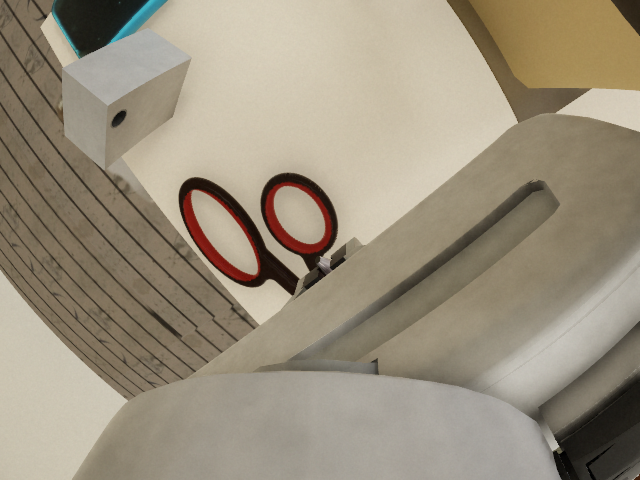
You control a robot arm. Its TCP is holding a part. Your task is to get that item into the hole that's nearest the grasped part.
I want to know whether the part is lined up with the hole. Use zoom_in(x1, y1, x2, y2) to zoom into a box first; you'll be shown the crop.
zoom_in(20, 0, 390, 370)
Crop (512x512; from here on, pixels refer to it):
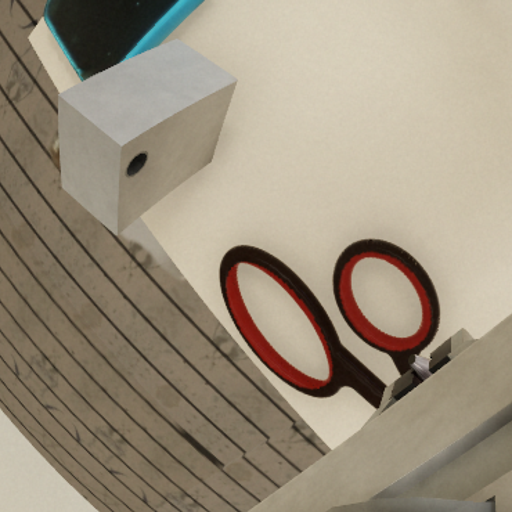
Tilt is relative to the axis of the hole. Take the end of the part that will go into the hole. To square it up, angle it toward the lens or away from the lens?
Away from the lens
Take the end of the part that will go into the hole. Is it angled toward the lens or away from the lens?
Toward the lens
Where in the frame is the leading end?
(411, 359)
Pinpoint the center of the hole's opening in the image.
(136, 164)
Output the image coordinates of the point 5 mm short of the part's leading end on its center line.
(420, 365)
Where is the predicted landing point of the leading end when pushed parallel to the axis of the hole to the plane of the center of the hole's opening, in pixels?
(141, 151)
